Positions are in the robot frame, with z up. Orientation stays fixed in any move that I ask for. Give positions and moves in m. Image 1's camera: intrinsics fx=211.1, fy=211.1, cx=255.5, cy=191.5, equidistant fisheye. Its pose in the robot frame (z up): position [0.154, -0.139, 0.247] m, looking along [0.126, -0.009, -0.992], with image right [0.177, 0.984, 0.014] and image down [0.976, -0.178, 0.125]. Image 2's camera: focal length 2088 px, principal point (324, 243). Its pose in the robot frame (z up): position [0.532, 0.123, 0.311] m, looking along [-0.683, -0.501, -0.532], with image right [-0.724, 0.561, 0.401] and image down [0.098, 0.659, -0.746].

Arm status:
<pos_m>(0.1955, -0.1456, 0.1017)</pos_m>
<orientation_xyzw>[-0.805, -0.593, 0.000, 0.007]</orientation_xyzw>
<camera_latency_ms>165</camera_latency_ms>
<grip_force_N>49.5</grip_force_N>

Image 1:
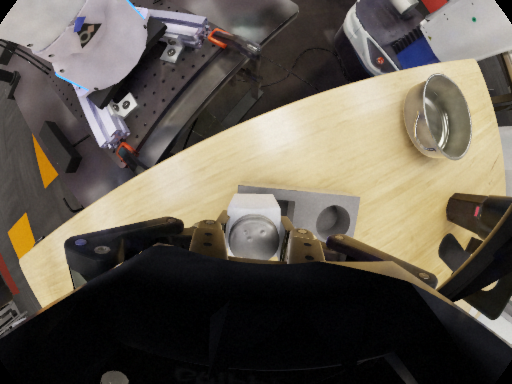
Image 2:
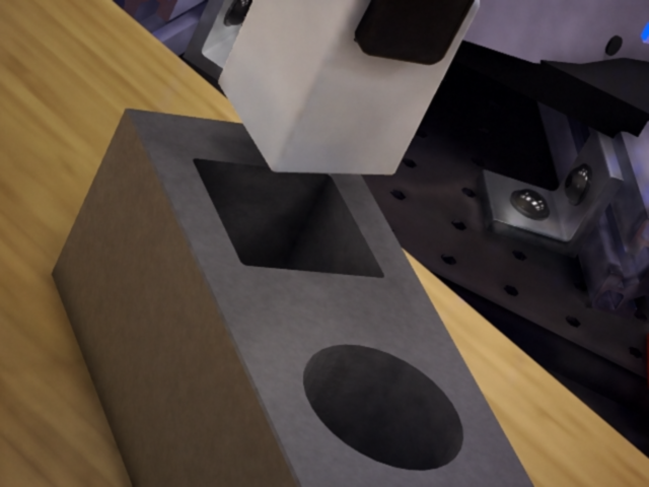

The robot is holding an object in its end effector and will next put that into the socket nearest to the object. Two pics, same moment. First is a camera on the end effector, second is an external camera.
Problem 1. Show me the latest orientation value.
[-0.805, -0.593, 0.000, 0.007]

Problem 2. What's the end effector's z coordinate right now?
0.1017 m
